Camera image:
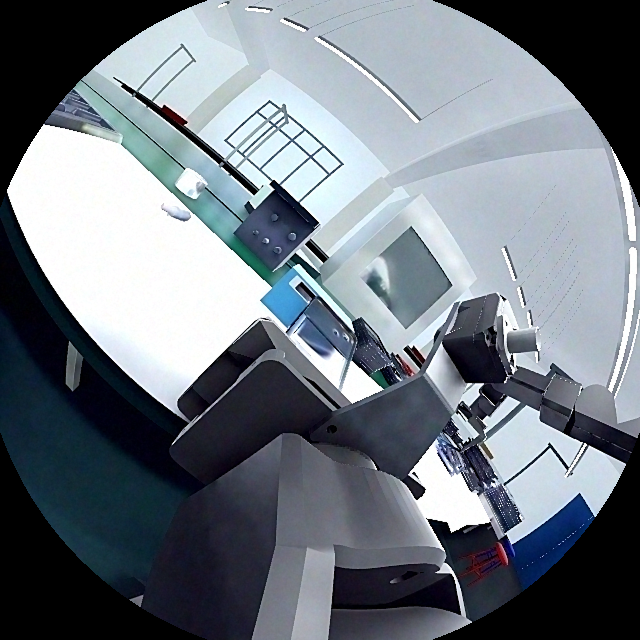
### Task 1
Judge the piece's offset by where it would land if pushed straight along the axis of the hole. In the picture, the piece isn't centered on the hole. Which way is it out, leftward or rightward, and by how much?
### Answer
Rightward, 21 mm

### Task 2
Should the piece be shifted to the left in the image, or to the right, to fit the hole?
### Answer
It should be shifted to the left.

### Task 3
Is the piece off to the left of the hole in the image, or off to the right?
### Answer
It's off to the right.

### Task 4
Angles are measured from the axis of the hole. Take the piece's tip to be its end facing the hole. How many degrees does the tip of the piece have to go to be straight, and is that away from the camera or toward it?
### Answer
10°, away from the camera

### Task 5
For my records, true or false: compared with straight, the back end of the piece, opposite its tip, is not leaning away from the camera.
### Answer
False

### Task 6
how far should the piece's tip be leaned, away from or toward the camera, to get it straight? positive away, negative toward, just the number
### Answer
+10°

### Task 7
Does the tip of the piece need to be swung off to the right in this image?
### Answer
No.

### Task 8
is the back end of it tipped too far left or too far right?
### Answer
left

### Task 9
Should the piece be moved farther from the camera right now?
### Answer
No

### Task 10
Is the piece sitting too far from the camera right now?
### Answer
Yes

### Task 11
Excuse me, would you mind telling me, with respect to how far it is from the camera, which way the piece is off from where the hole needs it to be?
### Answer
Too far from the camera
